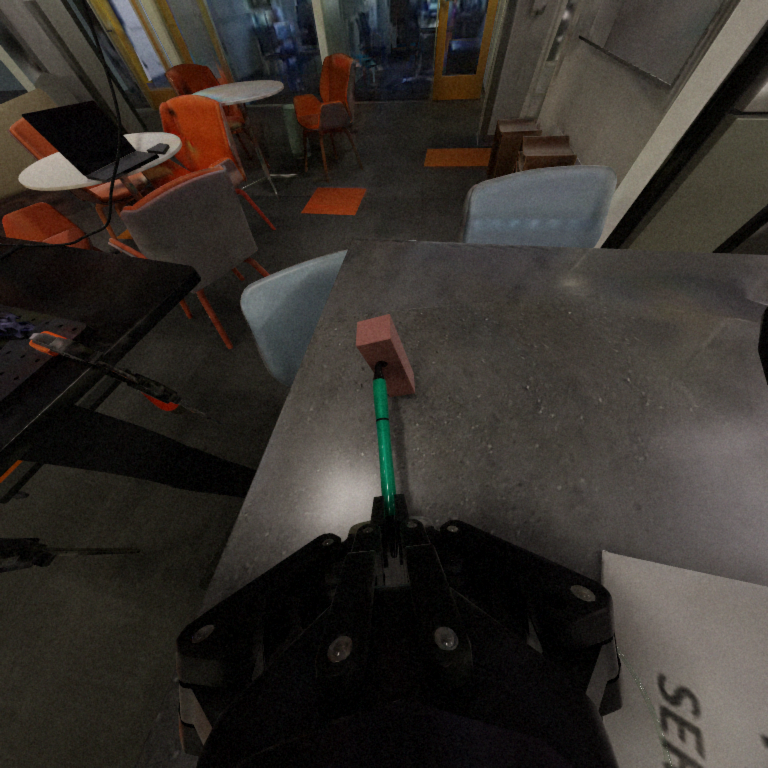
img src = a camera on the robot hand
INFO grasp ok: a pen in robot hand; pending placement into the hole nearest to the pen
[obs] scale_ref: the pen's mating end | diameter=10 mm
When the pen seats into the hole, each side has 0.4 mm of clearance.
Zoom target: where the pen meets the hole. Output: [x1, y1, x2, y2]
[320, 330, 420, 430]
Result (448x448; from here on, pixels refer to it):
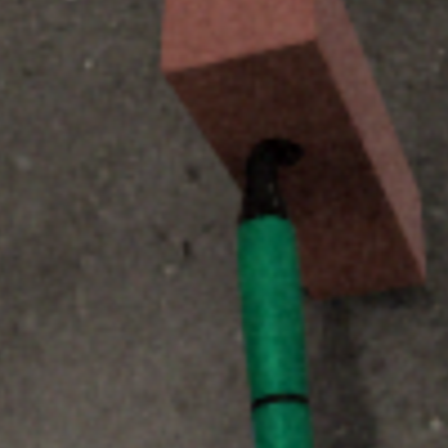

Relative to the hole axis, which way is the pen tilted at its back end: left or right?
right

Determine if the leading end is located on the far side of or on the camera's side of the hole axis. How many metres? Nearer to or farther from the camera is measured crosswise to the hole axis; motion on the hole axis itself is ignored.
0.0008 m to the far side

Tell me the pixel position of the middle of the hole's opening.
(277, 153)

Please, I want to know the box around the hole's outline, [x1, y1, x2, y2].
[250, 138, 303, 168]

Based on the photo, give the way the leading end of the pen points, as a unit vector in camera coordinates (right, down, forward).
[-0.08, -0.86, 0.50]

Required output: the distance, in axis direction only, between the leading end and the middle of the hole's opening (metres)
0.0006

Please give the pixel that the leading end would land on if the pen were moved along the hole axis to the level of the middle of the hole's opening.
(259, 155)

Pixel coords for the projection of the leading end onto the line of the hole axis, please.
(277, 156)

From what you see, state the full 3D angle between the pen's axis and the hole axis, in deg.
4
